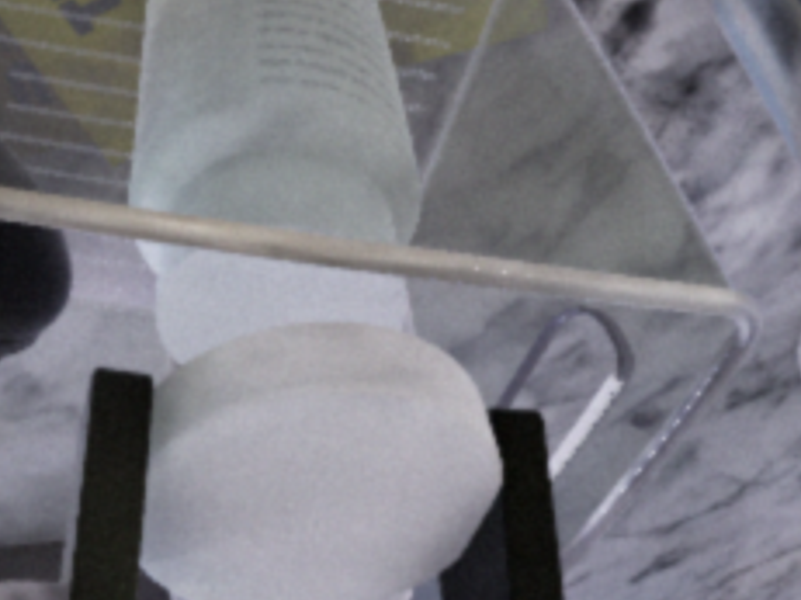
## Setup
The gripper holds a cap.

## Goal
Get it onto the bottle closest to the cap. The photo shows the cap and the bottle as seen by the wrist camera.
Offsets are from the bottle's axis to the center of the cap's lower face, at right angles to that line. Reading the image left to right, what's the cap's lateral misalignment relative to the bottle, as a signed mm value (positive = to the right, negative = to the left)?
+2 mm
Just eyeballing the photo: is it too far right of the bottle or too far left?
It's too far right.
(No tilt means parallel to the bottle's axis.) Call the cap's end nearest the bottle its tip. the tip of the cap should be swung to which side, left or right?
right
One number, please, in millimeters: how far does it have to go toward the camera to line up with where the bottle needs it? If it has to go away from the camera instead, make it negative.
-14 mm
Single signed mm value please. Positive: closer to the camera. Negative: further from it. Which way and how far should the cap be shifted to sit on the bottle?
-14
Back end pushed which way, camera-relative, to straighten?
Away from the camera.
